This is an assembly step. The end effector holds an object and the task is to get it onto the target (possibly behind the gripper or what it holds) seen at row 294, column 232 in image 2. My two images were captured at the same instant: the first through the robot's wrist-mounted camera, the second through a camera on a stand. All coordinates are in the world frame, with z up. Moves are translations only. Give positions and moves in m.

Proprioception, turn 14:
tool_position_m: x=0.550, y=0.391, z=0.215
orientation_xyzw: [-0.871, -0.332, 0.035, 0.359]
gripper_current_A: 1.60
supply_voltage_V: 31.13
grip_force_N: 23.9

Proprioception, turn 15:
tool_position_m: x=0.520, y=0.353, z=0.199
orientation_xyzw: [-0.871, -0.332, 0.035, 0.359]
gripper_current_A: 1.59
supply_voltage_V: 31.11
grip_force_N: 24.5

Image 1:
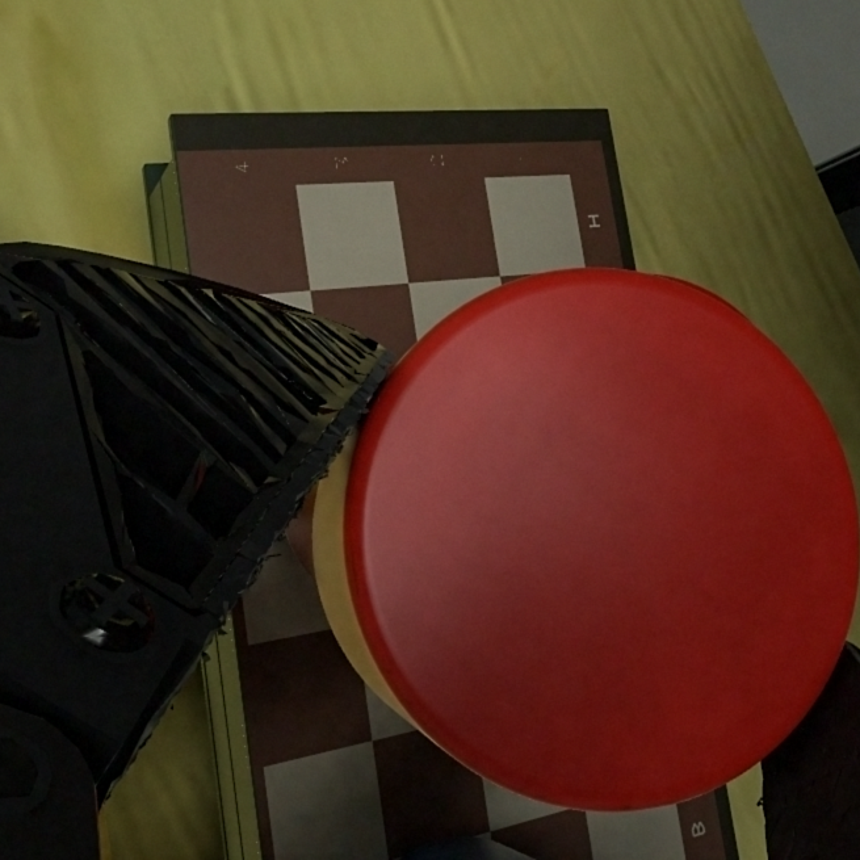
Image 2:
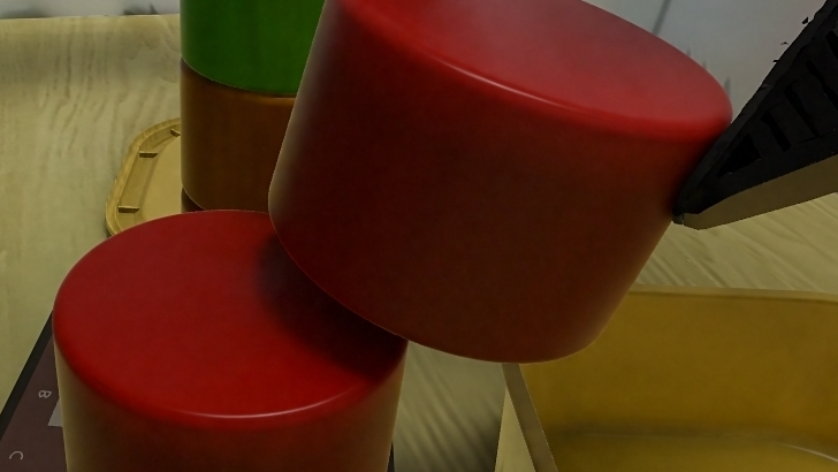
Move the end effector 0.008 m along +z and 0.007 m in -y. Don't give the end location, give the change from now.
x=0.000, y=-0.007, z=0.008
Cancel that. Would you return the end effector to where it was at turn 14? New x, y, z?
x=0.550, y=0.391, z=0.215
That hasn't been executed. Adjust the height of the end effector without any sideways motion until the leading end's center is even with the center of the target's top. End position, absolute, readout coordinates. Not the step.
x=0.520, y=0.353, z=0.192
